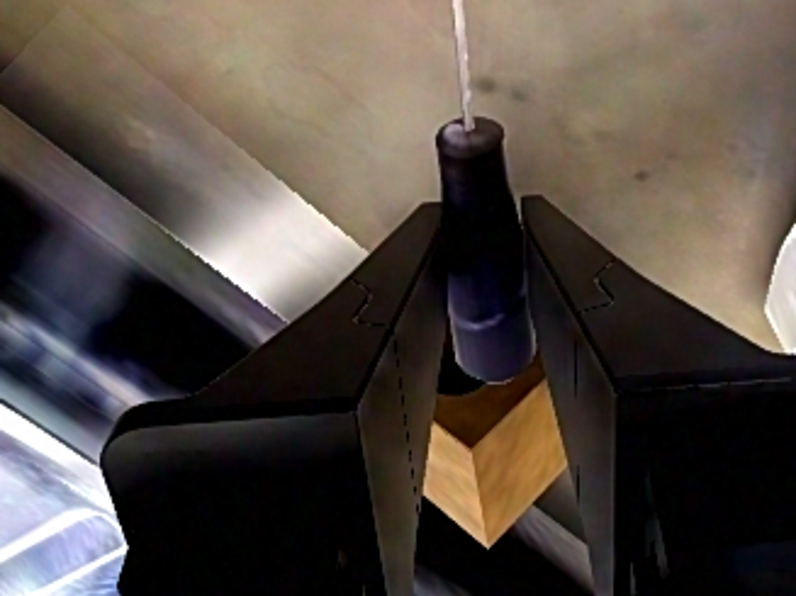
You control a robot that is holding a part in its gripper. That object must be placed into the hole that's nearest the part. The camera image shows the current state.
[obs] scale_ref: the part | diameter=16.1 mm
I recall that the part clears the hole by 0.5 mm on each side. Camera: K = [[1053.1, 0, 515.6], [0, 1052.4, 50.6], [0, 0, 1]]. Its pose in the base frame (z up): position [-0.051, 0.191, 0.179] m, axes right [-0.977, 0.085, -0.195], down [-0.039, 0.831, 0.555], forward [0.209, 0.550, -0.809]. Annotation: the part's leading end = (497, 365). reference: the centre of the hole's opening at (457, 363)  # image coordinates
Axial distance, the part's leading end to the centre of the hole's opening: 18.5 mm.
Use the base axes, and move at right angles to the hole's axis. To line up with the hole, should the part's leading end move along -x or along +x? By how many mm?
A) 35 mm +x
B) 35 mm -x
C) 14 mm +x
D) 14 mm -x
C
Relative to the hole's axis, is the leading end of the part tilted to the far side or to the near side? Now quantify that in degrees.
Near side, 2°
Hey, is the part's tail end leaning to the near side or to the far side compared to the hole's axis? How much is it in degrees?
Far side, 2°
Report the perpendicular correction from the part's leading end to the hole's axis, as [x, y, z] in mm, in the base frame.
[13.8, 0.0, -14.1]
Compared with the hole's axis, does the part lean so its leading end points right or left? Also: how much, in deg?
Left, 1°
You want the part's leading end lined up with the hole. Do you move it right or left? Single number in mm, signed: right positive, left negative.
-8
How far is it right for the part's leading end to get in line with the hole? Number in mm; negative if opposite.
-8
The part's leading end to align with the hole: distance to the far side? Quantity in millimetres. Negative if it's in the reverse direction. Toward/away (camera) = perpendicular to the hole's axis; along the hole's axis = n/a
18
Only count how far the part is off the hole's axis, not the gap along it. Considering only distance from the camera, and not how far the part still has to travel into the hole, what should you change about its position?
Move it farther from the camera
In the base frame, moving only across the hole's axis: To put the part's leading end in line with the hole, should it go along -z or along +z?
-z
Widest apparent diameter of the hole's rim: 77 px
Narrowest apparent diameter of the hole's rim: 60 px
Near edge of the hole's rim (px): (461, 395)
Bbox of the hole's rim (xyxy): [419, 334, 495, 395]
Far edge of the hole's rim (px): (453, 334)
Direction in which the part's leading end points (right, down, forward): [0.07, 0.85, 0.52]
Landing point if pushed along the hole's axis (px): (505, 424)
